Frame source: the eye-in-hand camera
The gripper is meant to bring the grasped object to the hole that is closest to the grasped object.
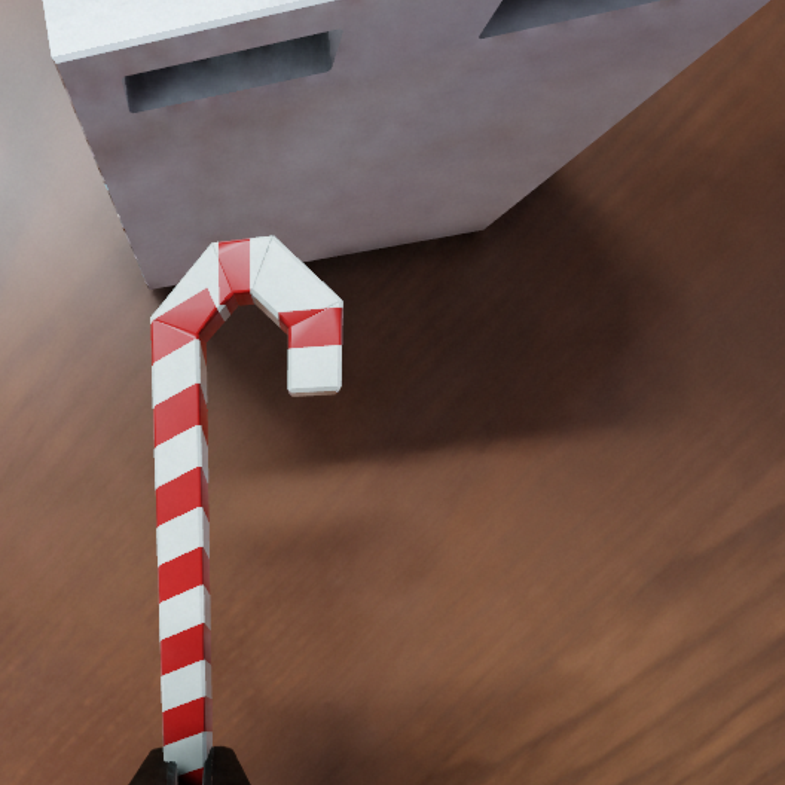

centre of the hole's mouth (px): (229, 74)
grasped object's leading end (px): (244, 246)
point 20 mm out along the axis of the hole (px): (248, 248)
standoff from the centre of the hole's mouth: 19.2 mm
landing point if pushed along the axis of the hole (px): (226, 83)
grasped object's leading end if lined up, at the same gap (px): (247, 241)
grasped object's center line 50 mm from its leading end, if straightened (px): (286, 613)

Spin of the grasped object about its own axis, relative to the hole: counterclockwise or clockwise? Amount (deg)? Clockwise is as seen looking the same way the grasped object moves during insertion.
counterclockwise, 9°

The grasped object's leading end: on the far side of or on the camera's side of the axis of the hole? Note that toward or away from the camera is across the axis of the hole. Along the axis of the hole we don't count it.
far side

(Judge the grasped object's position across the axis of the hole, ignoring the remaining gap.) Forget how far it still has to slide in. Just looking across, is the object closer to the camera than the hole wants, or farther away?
farther away

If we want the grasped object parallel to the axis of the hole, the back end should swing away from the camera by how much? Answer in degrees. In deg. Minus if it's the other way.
1

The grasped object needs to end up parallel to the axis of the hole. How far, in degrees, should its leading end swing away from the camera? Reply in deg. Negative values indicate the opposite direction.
-1

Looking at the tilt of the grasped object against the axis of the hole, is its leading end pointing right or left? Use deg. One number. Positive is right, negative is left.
7

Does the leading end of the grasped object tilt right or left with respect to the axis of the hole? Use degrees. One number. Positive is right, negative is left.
7
